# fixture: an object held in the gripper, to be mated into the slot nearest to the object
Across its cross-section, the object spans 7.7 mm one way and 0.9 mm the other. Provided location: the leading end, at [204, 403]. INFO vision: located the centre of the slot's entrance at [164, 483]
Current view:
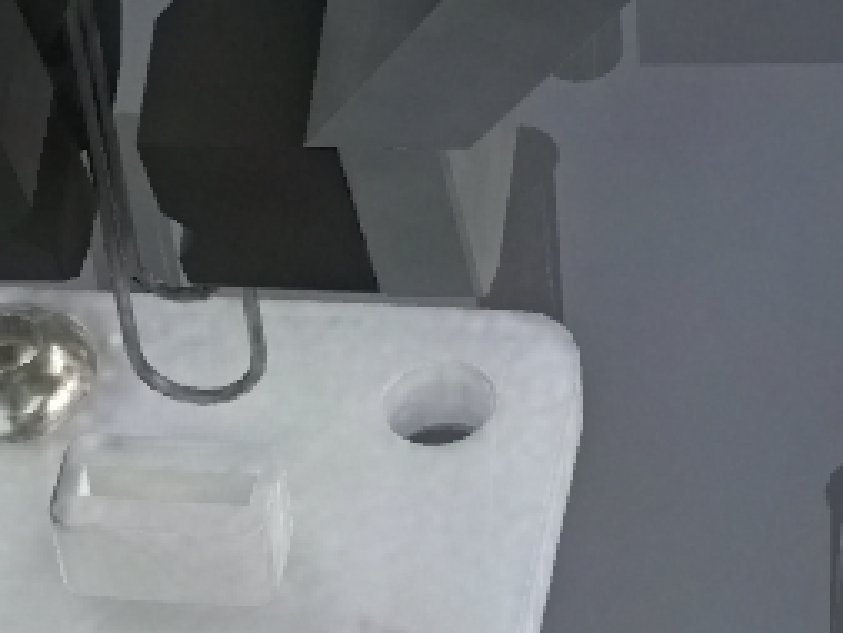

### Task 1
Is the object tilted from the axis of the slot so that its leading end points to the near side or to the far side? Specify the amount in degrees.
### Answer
near side, 2 degrees
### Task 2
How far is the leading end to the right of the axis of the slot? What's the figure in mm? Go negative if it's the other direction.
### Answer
+2.9
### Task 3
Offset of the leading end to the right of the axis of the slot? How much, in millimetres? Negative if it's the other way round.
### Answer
+2.9
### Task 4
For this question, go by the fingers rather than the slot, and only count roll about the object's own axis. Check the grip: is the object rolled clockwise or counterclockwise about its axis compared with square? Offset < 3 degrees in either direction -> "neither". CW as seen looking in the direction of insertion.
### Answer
neither
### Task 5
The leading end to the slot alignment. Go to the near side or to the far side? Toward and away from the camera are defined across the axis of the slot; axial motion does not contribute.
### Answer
far side
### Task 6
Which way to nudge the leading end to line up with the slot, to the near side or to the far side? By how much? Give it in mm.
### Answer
far side, 1.7 mm
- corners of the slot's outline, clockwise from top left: [84, 462], [254, 472], [246, 503], [76, 493]
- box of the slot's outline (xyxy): [76, 462, 254, 503]
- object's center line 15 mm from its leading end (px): [167, 196]
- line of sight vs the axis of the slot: 42 degrees
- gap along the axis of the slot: 7.5 mm
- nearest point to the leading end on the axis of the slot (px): [147, 390]
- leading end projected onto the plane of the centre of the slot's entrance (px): [220, 495]
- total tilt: 2 degrees
